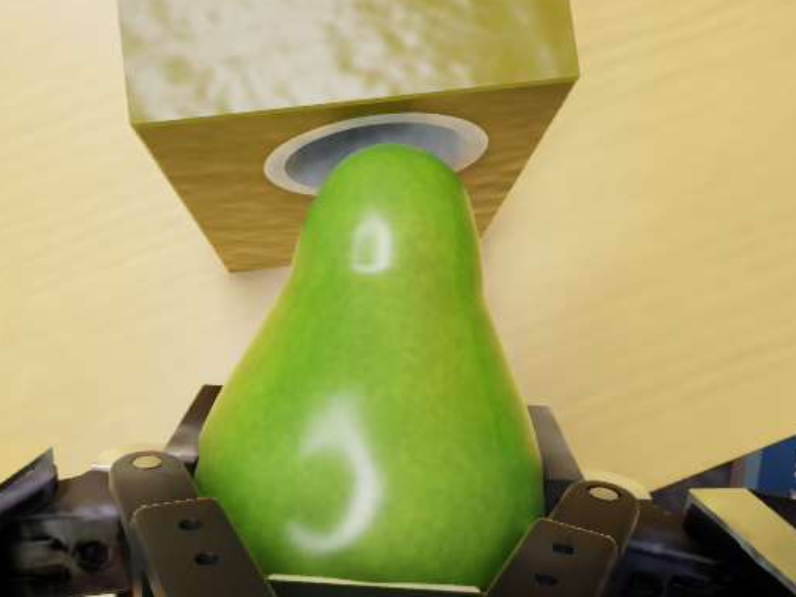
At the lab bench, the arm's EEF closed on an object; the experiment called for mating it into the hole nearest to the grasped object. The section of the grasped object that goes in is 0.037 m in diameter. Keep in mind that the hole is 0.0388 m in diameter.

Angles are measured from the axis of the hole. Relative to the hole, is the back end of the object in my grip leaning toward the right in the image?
No
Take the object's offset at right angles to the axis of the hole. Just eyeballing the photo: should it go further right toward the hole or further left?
It should go further left.
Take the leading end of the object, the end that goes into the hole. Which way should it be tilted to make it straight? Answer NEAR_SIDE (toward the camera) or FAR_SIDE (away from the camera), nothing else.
FAR_SIDE
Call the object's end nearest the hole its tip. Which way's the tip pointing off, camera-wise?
Toward the camera.
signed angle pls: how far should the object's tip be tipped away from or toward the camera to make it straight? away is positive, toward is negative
+2°
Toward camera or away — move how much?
15.7 mm away from the camera.
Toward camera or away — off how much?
15.7 mm toward the camera.
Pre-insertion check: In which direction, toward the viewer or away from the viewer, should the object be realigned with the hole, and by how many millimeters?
Away from the viewer, 15.7 mm
